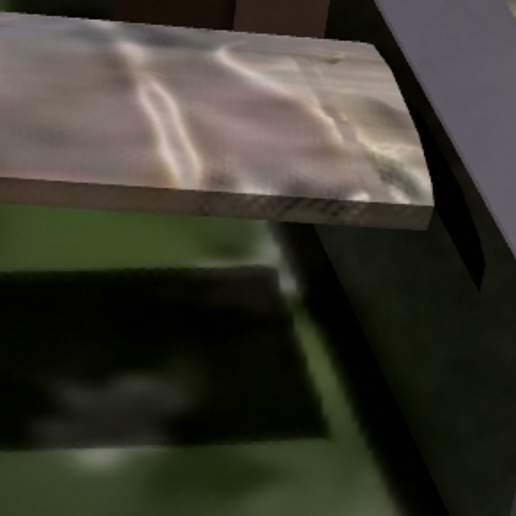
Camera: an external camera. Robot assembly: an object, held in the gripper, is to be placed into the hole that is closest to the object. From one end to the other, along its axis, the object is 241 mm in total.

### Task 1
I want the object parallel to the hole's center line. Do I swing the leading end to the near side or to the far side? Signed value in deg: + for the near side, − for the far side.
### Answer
0.4

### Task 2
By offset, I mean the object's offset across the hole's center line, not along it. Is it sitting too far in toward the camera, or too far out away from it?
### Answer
Too far out away from it

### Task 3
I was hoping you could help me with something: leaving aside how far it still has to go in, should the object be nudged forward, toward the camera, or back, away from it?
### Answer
forward

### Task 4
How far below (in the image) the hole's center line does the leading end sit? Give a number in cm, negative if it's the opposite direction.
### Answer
-0.9

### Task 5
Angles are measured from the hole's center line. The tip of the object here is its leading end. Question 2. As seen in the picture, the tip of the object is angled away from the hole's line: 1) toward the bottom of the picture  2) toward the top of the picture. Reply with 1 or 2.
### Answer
1

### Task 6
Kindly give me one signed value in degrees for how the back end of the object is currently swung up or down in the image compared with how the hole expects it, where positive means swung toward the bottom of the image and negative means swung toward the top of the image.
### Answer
-6.9°

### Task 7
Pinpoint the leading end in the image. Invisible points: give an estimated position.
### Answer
[397, 123]

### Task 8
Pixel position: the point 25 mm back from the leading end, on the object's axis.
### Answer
[247, 111]

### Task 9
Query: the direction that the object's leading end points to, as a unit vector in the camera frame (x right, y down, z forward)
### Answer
[0.92, 0.04, 0.38]

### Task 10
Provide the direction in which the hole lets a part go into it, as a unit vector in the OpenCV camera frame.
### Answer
[0.92, -0.07, 0.37]

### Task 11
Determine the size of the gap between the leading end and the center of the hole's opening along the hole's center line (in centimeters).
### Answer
0.4

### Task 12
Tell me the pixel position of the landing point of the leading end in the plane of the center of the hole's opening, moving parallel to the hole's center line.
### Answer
[422, 122]

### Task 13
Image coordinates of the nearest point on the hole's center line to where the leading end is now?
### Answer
[412, 178]

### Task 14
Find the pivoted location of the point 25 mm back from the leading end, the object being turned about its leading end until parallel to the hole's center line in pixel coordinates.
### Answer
[246, 131]
